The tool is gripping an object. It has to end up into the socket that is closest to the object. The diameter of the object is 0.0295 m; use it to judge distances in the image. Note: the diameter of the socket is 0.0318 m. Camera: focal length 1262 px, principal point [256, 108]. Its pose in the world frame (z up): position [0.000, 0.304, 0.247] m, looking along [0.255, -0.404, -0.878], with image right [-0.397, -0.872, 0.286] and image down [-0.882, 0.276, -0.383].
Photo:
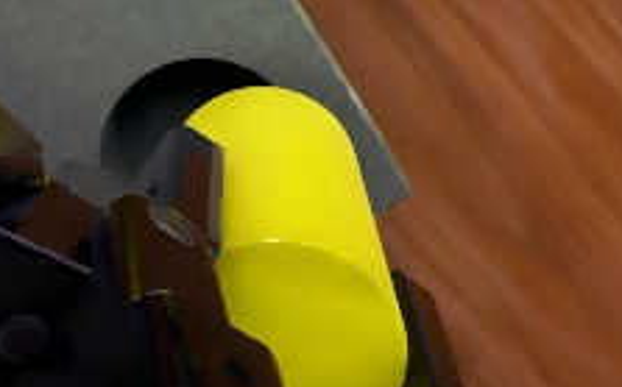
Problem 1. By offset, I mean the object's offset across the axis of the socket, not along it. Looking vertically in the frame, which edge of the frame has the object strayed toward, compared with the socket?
The bottom edge

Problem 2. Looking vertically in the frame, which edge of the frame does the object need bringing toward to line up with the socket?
The top edge

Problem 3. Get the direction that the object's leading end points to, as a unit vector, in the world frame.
[0.51, -0.45, -0.73]

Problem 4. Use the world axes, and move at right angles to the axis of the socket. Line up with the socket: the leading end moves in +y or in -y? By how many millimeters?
+y, 7.6 mm

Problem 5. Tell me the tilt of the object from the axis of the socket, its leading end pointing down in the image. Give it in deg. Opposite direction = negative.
-5.0

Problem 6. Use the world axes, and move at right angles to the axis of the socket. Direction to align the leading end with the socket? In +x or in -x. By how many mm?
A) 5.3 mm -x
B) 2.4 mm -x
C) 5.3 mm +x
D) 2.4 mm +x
C

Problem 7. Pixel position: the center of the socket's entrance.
[202, 158]

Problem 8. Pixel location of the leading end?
[261, 177]

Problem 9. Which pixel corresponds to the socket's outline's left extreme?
[99, 159]

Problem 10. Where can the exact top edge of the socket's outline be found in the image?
[201, 57]

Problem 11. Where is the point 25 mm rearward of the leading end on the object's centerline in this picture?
[266, 242]

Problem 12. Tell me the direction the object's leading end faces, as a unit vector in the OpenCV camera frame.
[-0.02, -0.30, 0.95]

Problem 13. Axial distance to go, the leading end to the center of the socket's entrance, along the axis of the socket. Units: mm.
Can't tell exactly from nearly end-on: probably 0 to 14 mm. A look from the side would help.

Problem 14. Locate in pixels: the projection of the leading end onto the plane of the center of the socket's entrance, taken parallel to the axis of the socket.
[260, 172]
